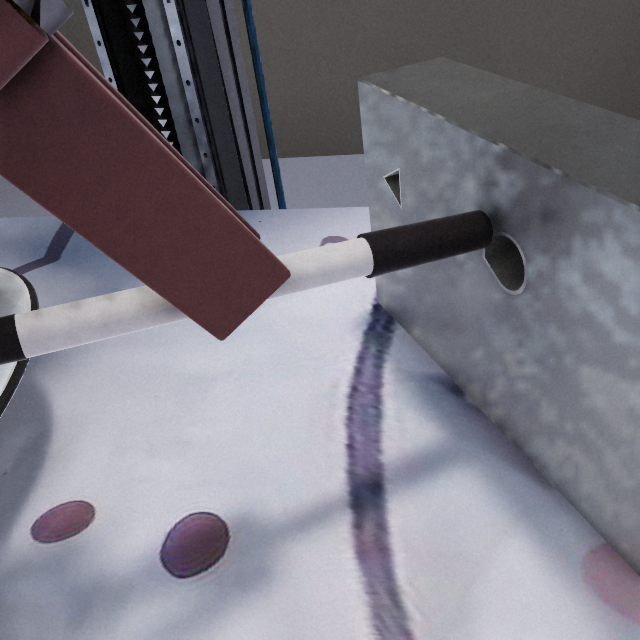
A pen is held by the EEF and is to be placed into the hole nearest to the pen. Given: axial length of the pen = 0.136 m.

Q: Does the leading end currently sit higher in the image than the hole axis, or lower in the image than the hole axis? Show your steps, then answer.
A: Leading end at (481, 227), hole at (504, 261)
Gap along the axis ≈ 2.0 mm
Pushed straight in, it lands at (487, 225)
Its miss has a component of 39.5 px up in the image
Scale that way ≈ 3.87 px/mm
Offset = 39.5 / 3.87 = 10.2 mm
Answer: higher
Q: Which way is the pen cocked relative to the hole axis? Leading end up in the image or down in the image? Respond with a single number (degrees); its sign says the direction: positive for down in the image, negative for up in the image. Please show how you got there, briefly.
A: Leading end at (481, 227)
50 mm back along its center line: (301, 268)
If it were straight, that would be at (302, 285)
The difference has a component of 15.3 px up in the image
At about 4.22 px/mm, that's 15.3 / 4.22 = 3.6 mm
Its tail end leans asin(3.6 / 50) = 4° that way, so its leading end points down in the image
Answer: 4
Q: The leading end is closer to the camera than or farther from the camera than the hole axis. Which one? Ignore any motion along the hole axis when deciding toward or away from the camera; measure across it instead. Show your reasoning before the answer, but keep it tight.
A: Leading end at (481, 227), hole at (504, 261)
Gap along the axis ≈ 2.0 mm
Pushed straight in, it lands at (487, 225)
Its miss has a component of 4.3 px farther from the camera
Scale that way ≈ 2.06 px/mm
Offset = 4.3 / 2.06 = 2.1 mm
Answer: farther
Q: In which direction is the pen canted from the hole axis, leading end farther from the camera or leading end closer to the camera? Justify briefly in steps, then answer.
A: If it were straight, the pen would be seen about 60° from end-on
It's seen about 57° from end-on
Its tail end leans 60 - 57 = 3° closer to the camera, so its leading end points farther from the camera
Answer: farther
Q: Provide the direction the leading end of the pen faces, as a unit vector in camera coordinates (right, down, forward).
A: [0.92, -0.24, 0.31]
